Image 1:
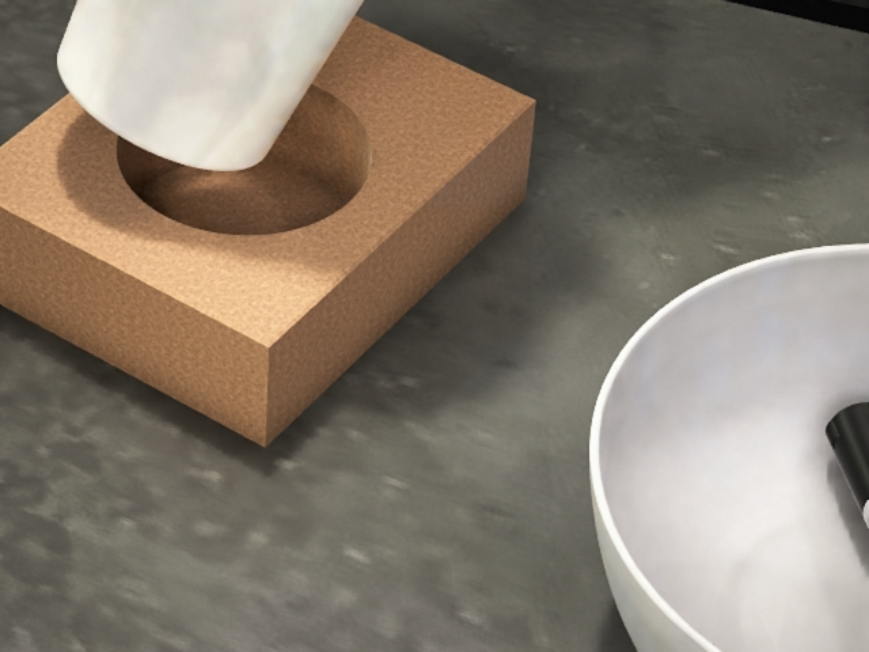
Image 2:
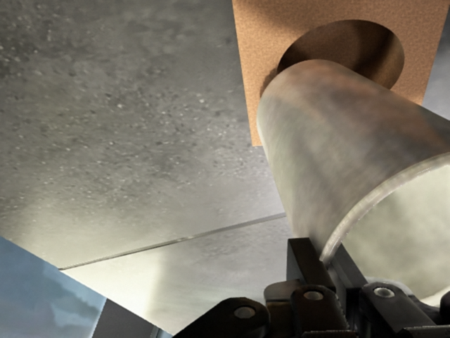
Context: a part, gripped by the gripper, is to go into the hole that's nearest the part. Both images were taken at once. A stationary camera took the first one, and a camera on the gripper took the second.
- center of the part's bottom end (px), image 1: (160, 107)
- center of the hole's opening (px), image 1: (244, 150)
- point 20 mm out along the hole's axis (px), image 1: (246, 96)
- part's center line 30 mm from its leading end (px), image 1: (204, 19)
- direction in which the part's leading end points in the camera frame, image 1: [-0.45, 0.79, 0.43]
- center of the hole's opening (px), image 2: (339, 72)
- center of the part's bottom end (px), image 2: (309, 112)
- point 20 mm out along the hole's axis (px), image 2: (344, 97)
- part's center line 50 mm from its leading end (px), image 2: (340, 149)
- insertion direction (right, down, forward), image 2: [-0.02, -0.81, 0.59]
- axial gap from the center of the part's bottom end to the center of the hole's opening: 15.8 mm
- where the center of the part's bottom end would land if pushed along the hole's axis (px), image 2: (306, 93)
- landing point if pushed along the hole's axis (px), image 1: (160, 150)
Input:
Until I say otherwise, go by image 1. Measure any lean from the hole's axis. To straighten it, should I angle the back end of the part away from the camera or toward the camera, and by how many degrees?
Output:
Toward the camera, 13 degrees
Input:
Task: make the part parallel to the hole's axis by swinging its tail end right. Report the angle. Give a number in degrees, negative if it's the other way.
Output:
-24
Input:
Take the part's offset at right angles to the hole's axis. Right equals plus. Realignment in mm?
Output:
24.1 mm
